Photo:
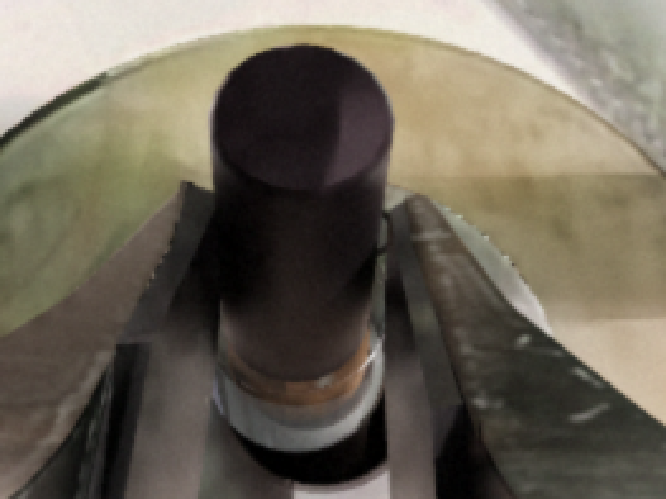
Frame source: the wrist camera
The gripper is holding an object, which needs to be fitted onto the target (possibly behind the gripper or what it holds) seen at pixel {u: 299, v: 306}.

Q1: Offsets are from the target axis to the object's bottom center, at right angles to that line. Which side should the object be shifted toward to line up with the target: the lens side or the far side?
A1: the far side
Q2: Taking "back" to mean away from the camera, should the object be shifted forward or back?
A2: back
